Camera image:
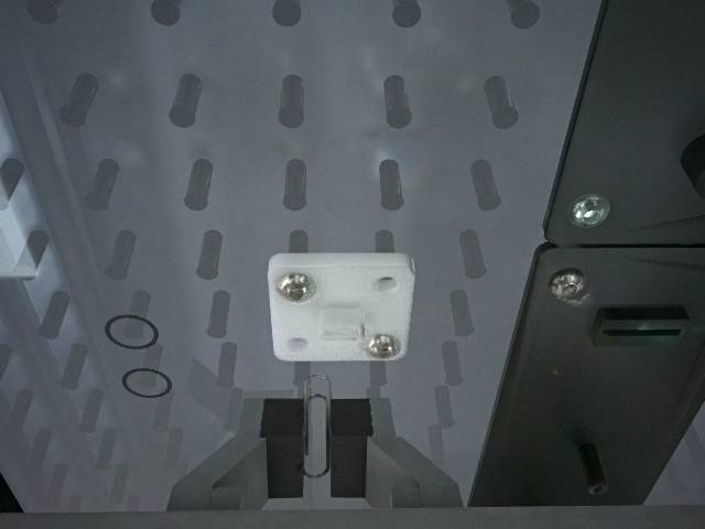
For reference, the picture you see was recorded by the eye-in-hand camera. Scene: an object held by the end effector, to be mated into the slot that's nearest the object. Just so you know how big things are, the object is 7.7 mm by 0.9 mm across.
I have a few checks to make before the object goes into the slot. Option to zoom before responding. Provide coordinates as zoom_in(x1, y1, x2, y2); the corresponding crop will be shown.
zoom_in(210, 260, 420, 470)
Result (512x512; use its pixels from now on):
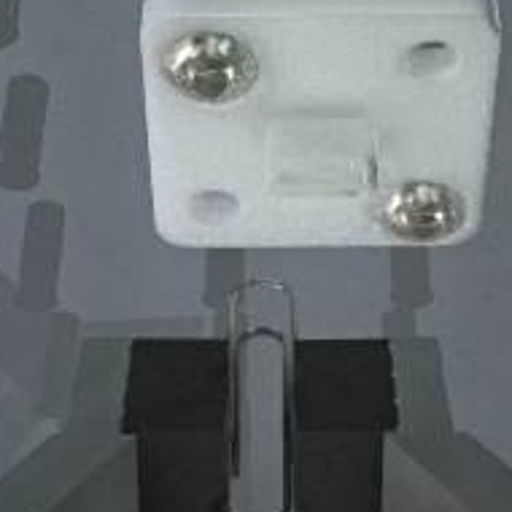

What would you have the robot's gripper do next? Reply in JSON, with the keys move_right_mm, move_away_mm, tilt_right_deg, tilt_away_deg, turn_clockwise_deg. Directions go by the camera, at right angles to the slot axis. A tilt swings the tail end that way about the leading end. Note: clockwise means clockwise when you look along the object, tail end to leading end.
{"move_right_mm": 6.8, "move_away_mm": -1.9, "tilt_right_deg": 0, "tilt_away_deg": 9, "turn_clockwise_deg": 0}

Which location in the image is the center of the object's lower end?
(262, 279)

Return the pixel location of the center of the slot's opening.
(322, 178)

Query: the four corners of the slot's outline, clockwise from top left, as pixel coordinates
(279, 172), (365, 171), (364, 185), (279, 185)

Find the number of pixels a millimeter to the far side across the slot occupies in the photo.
5.8

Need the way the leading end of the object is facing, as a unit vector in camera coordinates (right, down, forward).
[-0.04, -0.56, 0.82]

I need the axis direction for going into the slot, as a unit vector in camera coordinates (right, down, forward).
[-0.03, -0.69, 0.72]

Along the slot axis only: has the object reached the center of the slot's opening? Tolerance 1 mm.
No

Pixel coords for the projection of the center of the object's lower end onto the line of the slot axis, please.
(324, 267)

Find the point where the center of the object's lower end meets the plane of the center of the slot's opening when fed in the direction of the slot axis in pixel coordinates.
(263, 190)
